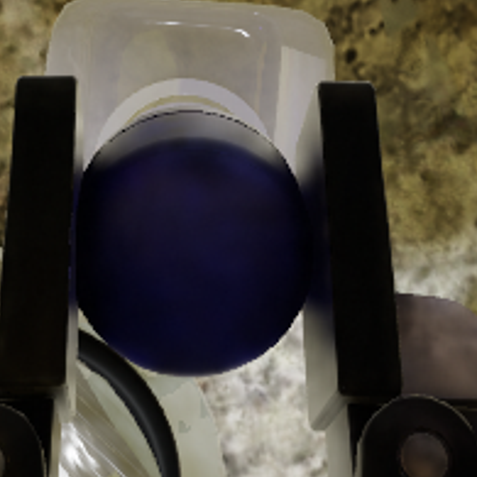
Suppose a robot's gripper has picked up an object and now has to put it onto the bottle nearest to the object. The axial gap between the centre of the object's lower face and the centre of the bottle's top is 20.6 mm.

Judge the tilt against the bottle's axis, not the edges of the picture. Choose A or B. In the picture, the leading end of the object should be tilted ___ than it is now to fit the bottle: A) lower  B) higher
A
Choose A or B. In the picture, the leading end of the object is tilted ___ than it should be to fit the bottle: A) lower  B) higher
B
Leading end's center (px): (187,215)
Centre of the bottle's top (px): (184,185)
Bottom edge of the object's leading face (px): (187,321)
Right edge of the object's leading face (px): (301,214)
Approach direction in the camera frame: [0.01, -0.02, 1.00]
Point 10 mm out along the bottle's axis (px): (184,198)
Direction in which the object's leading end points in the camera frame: [0.00, -0.17, 0.99]
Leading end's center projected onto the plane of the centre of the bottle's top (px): (185,187)
